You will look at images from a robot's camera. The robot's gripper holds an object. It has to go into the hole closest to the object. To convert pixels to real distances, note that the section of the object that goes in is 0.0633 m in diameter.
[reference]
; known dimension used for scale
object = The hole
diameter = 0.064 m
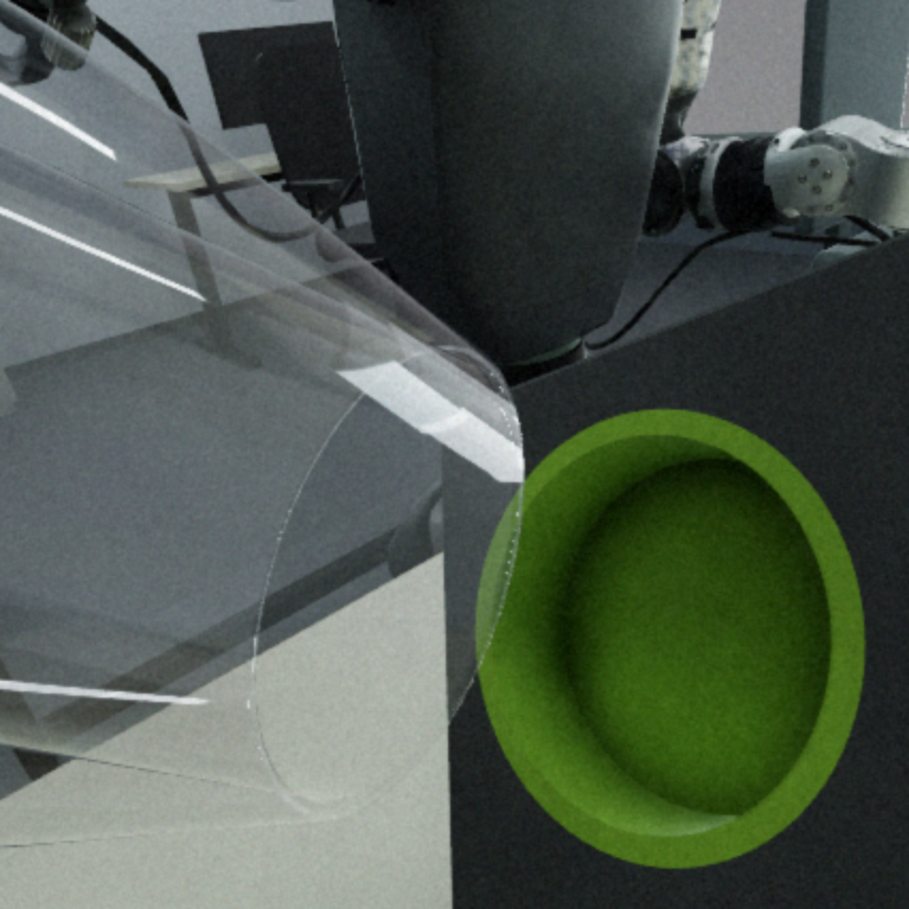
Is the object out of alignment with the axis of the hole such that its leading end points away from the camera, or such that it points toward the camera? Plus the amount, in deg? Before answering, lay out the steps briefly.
If it were straight, the object would be seen about 53° from end-on
It's seen about 62° from end-on
Its back end leans 62 - 53 = 9° away from the camera, so its leading end points toward the camera
Answer: Toward, 9°
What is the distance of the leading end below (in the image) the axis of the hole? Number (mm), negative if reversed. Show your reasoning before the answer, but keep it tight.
Leading end at (365, 560), hole at (632, 624)
Gap along the axis ≈ 52.3 mm
Pushed straight in, it lands at (614, 588)
Its miss has a component of 34.8 px up in the image
Scale that way ≈ 6.05 px/mm
Offset = 34.8 / 6.05 = 5.8 mm
Answer: -5.8
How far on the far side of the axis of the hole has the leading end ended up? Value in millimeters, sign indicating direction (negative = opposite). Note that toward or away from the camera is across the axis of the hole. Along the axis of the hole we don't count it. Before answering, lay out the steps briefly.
Leading end at (365, 560), hole at (632, 624)
Gap along the axis ≈ 52.3 mm
Pushed straight in, it lands at (614, 588)
Its miss has a component of 19.7 px away from the camera
Scale that way ≈ 5.03 px/mm
Offset = 19.7 / 5.03 = 3.9 mm
Answer: 3.9
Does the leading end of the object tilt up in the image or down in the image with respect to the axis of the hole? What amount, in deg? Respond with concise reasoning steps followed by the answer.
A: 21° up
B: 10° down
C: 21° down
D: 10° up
Leading end at (365, 560)
30 mm back along its center line: (105, 479)
If it were straight, that would be at (105, 531)
The difference has a component of 54.8 px up in the image
At about 10.52 px/mm, that's 54.8 / 10.52 = 5.2 mm
Its back end leans asin(5.2 / 30) = 10° that way, so its leading end points down in the image
Answer: B
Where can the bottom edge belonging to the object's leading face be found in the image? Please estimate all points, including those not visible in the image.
(298, 812)
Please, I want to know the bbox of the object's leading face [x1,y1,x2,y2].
[251, 341, 529, 819]
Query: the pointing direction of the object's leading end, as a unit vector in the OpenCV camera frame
[0.75, 0.33, 0.57]
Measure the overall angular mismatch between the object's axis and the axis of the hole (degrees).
13°
